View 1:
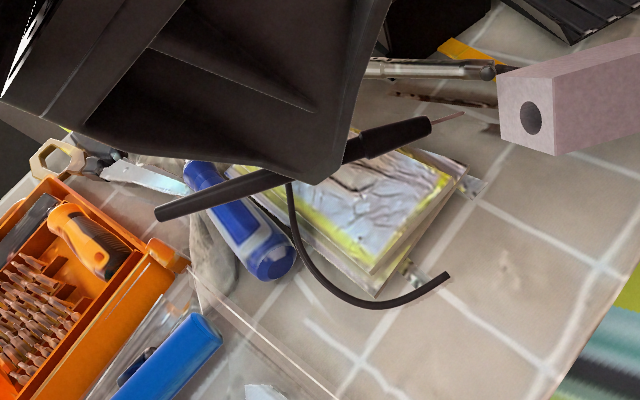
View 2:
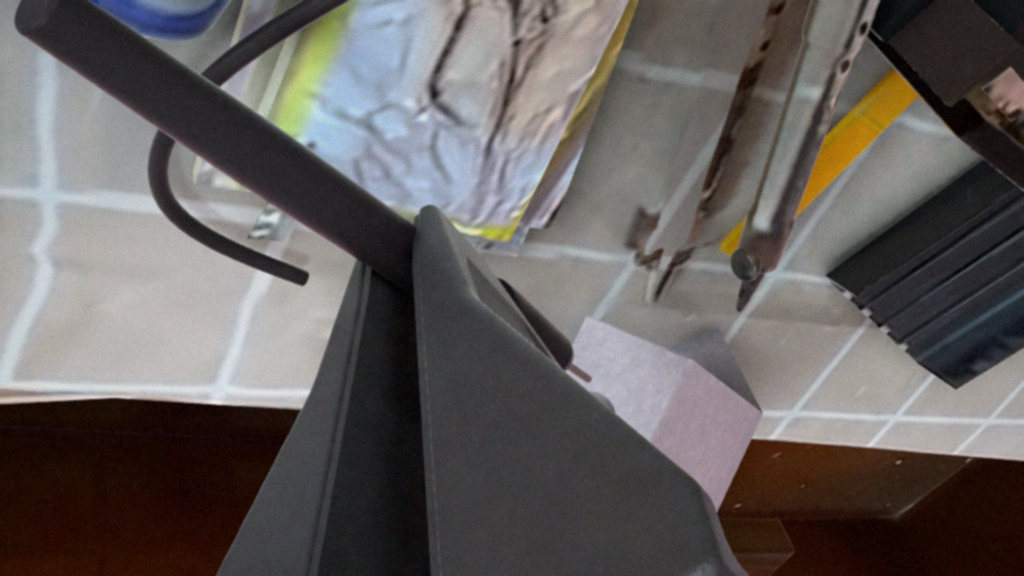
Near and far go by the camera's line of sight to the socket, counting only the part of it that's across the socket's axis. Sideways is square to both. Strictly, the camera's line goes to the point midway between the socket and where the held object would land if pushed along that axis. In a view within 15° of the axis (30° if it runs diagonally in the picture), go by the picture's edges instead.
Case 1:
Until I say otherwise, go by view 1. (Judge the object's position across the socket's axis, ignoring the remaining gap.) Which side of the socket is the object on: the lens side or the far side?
the far side

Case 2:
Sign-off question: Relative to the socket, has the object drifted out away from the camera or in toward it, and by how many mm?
Out away from the camera, 4.4 mm

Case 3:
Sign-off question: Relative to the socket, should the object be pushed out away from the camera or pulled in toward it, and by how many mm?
In toward the camera, 4.4 mm

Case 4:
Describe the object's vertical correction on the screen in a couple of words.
Move it down

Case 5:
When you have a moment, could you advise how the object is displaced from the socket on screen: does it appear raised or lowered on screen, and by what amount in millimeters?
Raised, 7.9 mm

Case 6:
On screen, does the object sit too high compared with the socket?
Yes

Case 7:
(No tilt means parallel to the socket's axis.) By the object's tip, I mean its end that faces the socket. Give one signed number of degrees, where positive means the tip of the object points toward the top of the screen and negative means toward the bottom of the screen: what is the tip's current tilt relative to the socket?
3

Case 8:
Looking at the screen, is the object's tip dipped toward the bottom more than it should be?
No

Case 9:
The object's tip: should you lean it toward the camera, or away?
away
